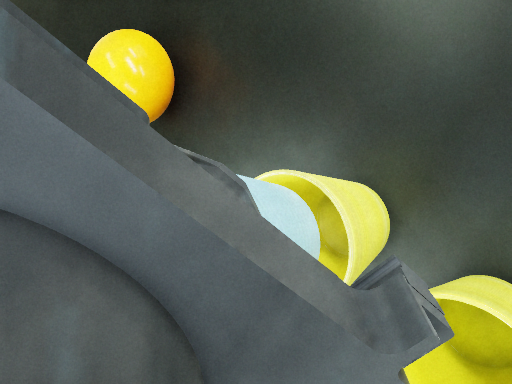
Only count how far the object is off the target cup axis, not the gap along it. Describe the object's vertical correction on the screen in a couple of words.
Move it down
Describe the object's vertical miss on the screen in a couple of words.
Too far up
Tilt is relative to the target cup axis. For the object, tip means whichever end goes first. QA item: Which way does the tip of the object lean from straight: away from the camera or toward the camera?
The tip leans 5° away from the camera.
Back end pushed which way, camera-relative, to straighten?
Away from the camera.
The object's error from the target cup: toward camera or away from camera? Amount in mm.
Toward camera, 4 mm.
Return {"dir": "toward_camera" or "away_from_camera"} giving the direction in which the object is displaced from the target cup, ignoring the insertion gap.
{"dir": "toward_camera"}
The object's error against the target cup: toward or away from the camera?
Toward
